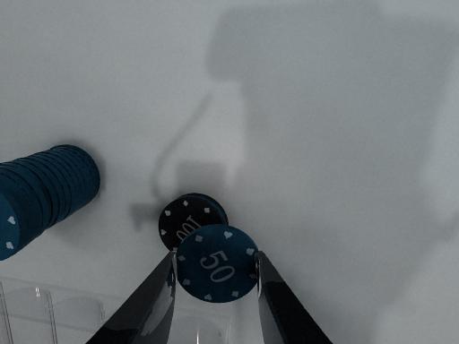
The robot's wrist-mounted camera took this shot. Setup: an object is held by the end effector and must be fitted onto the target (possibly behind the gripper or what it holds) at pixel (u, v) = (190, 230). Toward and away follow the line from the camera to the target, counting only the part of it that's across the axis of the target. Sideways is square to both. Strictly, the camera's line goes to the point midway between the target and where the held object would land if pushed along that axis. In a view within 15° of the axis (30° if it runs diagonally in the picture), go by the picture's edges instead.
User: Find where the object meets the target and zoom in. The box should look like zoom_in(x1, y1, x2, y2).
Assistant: zoom_in(120, 80, 380, 340)
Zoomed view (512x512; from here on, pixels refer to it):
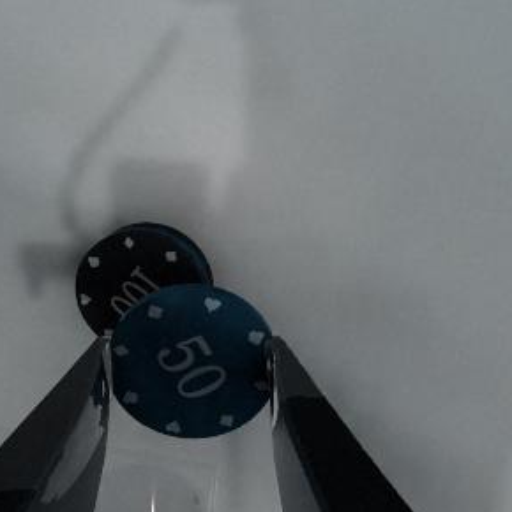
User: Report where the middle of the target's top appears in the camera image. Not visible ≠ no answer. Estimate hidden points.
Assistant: (138, 296)
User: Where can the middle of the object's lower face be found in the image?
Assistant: (192, 359)
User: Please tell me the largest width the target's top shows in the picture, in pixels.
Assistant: 135
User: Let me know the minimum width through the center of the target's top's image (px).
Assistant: 117
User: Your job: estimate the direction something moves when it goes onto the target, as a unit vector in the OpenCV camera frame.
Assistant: [0.15, -0.22, 0.96]
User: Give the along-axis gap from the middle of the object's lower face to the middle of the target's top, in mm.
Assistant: 23.9
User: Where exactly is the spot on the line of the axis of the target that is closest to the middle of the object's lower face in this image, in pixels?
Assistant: (107, 344)
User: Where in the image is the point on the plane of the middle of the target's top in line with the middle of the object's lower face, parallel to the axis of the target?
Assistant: (209, 308)
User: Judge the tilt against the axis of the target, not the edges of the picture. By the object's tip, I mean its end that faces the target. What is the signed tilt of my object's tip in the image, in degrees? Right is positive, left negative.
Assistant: -8.2°
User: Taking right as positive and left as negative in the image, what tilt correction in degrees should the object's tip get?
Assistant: 8.2°
